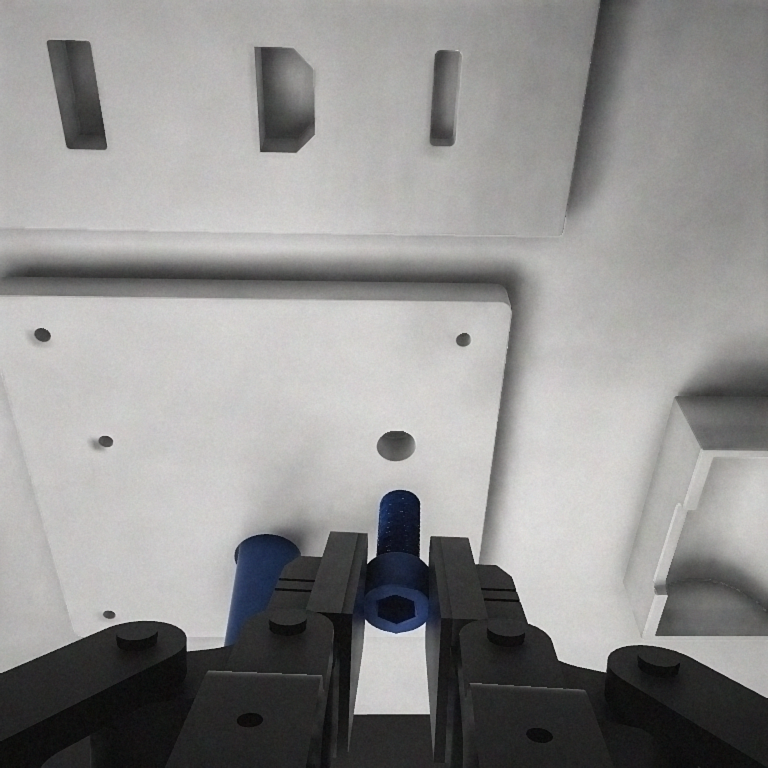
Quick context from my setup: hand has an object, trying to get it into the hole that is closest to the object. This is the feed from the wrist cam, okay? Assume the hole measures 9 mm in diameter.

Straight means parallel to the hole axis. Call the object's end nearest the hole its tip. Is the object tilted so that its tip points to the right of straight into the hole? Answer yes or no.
yes

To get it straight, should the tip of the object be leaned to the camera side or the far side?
Lean it 2° to the camera side.

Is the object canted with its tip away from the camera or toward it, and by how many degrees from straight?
Tip away from the camera, 2°

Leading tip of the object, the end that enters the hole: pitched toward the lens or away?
Away

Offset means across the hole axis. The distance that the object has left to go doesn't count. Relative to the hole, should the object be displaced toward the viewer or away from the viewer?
Away from the viewer
